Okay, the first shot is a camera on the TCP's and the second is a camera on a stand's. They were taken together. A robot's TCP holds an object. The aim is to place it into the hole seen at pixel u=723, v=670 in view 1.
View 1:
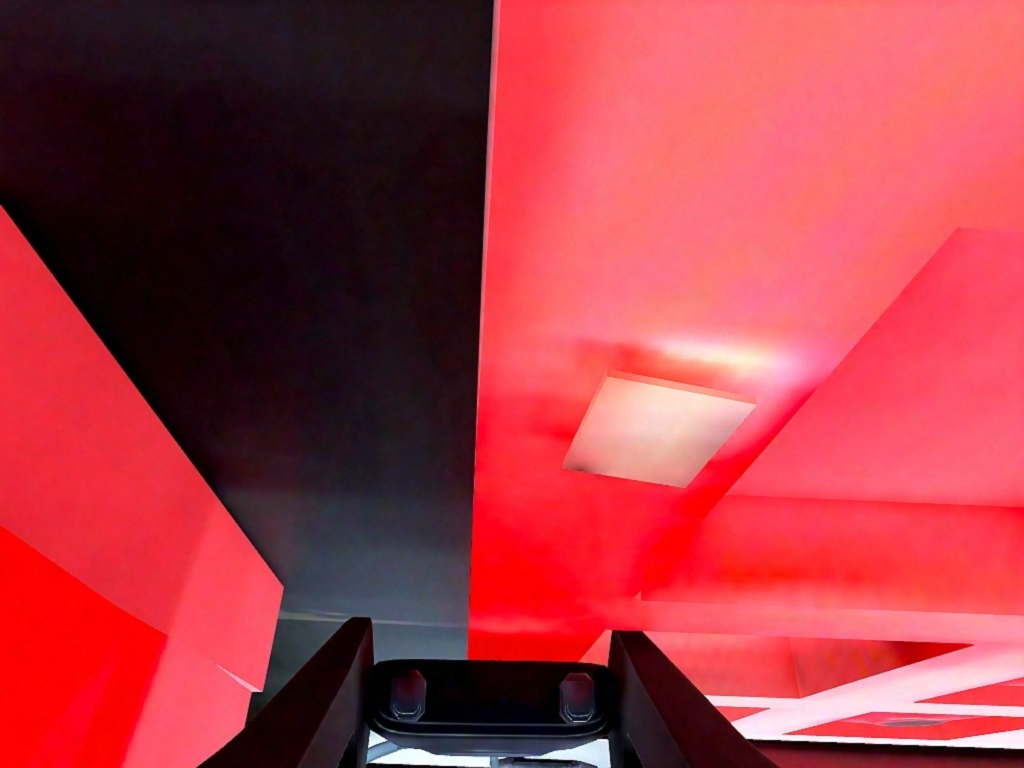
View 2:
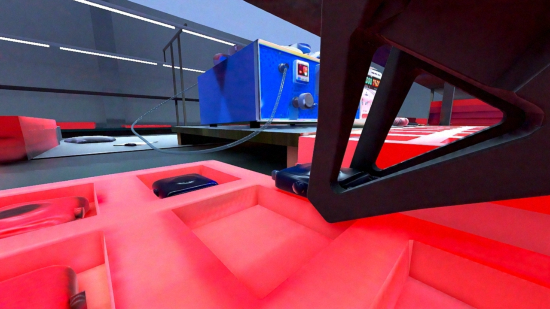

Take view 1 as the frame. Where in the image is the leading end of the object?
(489, 678)
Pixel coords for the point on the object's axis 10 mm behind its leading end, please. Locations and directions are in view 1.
(487, 751)
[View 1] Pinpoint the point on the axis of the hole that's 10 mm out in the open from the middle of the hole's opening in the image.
(730, 738)
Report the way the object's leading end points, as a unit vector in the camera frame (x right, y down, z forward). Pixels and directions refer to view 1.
[0.01, -0.88, 0.47]
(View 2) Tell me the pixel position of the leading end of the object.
(321, 187)
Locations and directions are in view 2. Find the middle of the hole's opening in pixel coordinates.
(258, 214)
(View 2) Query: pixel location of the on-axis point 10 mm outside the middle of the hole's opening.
(258, 191)
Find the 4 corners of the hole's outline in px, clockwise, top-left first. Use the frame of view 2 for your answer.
(170, 209), (258, 184), (359, 220), (259, 303)
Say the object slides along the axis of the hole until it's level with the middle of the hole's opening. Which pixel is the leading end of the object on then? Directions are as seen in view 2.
(320, 193)
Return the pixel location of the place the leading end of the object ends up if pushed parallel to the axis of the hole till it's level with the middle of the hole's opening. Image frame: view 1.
(490, 656)
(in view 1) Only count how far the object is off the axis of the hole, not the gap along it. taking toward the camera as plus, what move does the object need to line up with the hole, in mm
-10.7 mm
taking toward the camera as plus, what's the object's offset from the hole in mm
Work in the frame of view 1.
+10.7 mm
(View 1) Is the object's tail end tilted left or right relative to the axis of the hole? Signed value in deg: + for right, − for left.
1
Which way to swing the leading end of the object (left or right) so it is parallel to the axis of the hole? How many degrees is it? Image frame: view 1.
Right, 1°
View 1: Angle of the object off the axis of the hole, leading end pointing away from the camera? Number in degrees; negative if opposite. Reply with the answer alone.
-1
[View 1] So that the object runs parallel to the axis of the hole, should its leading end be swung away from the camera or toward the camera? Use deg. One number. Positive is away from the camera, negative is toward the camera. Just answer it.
1
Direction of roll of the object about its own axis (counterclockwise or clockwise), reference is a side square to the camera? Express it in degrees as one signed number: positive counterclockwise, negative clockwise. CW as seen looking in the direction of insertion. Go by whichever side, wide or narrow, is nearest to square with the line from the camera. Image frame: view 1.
-1
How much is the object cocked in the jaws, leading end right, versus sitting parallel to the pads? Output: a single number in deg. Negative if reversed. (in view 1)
0
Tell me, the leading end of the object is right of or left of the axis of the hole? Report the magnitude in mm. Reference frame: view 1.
Left, 36.7 mm
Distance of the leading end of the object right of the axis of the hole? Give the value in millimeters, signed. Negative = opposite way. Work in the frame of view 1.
-36.7
